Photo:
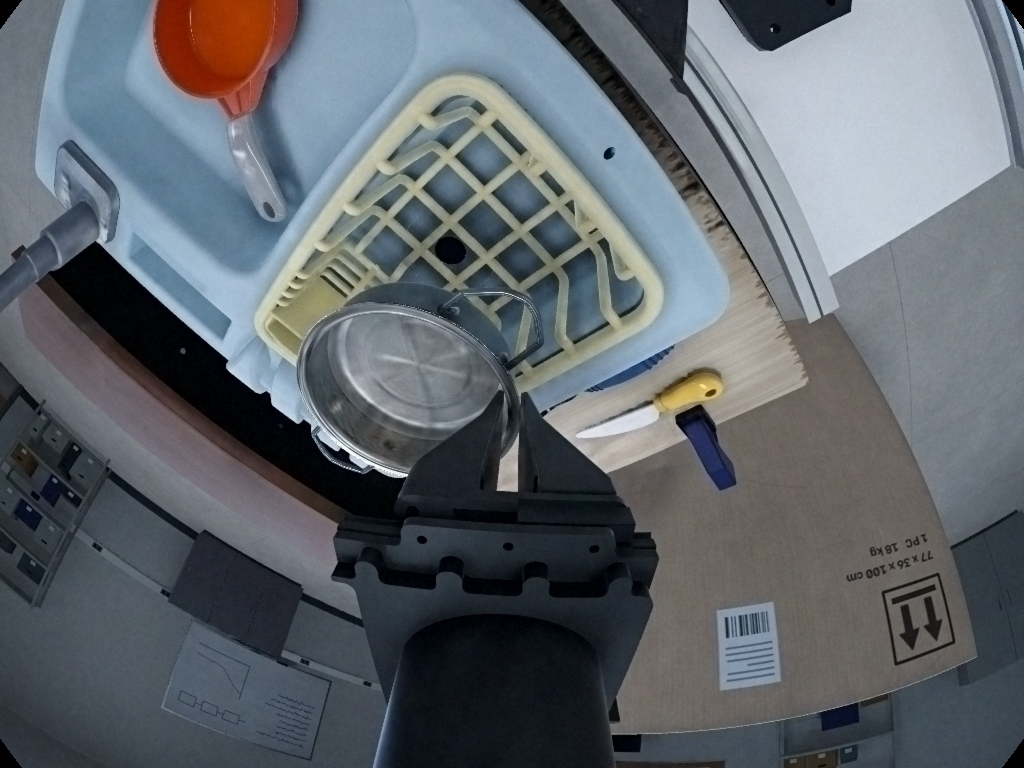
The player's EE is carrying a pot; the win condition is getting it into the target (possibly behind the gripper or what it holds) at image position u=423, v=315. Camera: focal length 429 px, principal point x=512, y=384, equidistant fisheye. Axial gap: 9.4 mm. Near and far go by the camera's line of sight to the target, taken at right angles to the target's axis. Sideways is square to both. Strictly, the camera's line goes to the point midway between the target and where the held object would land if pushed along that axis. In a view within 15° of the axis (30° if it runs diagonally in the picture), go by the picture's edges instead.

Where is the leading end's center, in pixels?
x=420, y=363

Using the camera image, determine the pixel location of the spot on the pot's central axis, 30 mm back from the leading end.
x=402, y=406

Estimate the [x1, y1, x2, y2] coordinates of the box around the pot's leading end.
[337, 282, 510, 428]

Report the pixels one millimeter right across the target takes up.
2.2

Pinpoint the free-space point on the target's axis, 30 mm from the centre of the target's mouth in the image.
x=401, y=357

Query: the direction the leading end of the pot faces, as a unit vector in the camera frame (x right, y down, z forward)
[0.10, -0.64, 0.76]

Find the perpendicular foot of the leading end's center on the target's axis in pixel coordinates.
x=416, y=327

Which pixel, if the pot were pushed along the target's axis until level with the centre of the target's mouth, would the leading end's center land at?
x=425, y=351

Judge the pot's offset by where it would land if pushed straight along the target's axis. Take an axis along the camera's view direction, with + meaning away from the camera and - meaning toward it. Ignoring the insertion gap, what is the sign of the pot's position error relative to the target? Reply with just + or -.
+

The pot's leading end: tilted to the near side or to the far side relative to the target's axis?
Far side

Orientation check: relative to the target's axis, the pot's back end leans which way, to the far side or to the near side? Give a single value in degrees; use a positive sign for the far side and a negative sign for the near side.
-5

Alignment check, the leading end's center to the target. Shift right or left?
Left

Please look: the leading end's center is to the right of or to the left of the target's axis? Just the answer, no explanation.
Right

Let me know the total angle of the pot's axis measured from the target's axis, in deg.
5°

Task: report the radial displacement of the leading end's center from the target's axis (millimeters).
22 mm
